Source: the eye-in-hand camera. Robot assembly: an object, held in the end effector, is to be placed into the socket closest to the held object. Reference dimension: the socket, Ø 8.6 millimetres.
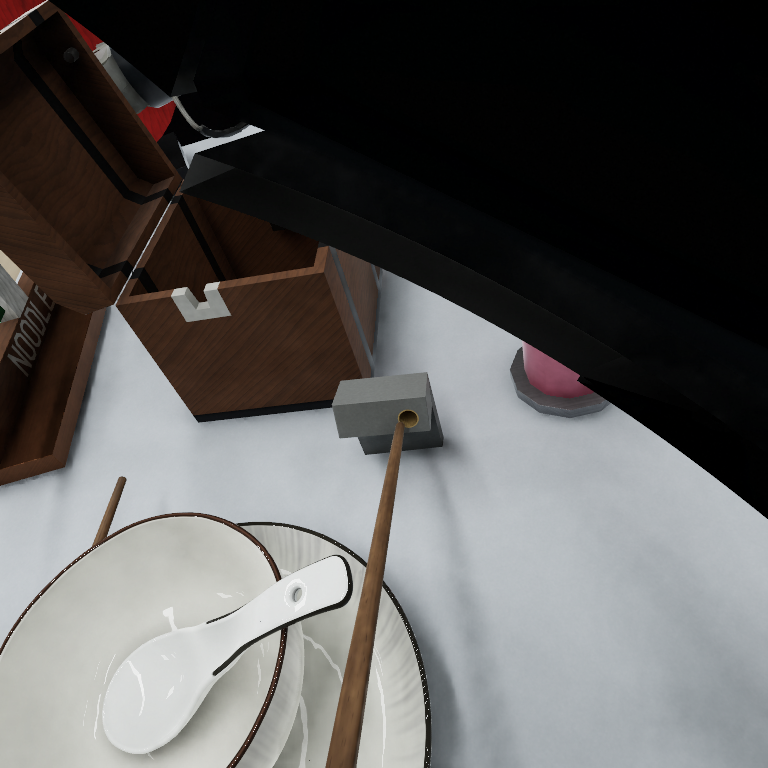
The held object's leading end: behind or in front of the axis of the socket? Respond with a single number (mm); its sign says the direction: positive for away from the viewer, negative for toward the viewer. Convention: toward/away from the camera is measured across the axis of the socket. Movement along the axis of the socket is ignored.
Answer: 3
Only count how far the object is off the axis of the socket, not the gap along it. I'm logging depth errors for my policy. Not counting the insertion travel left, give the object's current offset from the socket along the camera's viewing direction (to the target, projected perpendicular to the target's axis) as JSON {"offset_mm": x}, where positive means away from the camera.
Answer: {"offset_mm": 3}
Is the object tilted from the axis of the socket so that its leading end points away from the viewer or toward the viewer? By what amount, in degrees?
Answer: away, 3°
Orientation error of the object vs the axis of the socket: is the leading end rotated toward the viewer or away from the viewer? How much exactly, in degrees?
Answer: away, 3°
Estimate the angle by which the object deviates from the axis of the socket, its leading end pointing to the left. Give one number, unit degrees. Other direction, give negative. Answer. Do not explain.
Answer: -1
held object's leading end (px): [400, 425]
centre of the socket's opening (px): [408, 418]
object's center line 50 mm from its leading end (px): [390, 483]
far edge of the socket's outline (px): [407, 426]
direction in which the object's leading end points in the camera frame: [0.11, -0.40, 0.91]
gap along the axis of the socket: 1 mm
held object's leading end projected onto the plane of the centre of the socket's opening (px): [400, 423]
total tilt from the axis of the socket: 3°
